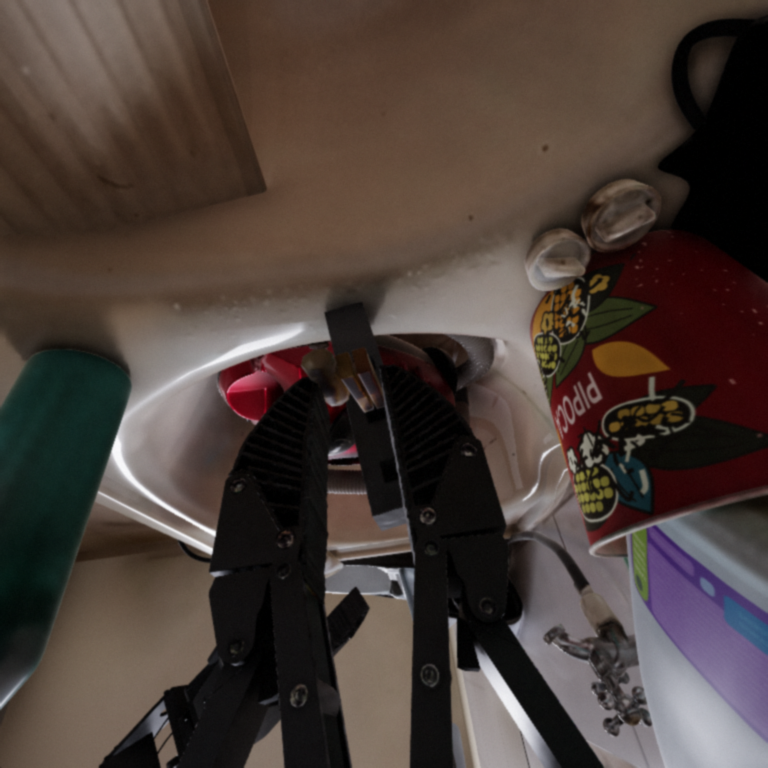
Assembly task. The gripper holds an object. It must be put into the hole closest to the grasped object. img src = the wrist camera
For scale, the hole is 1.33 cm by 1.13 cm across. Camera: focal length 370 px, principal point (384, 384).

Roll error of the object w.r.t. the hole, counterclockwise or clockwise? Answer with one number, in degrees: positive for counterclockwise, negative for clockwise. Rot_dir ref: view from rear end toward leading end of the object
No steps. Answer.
-2
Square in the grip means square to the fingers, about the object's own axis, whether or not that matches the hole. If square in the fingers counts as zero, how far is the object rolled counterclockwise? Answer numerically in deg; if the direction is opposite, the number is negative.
7
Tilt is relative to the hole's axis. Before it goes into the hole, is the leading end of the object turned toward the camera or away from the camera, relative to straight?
away
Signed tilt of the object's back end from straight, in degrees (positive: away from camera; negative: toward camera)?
-17°
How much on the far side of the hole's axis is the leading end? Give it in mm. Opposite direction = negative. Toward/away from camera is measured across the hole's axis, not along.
-2.1
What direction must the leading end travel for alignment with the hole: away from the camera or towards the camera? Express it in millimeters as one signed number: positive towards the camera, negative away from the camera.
-2.1
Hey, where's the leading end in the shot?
(373, 400)
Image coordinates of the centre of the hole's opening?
(377, 411)
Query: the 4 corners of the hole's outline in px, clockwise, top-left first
(363, 406), (386, 399), (391, 416), (367, 423)
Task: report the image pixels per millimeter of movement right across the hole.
1.9
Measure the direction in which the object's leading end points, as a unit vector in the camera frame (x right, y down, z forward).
[0.11, 0.31, 0.94]
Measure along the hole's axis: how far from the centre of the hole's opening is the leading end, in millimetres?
14.1 mm
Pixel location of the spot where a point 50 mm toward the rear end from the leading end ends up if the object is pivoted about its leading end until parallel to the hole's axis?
(349, 333)
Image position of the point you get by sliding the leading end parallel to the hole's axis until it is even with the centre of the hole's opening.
(378, 414)
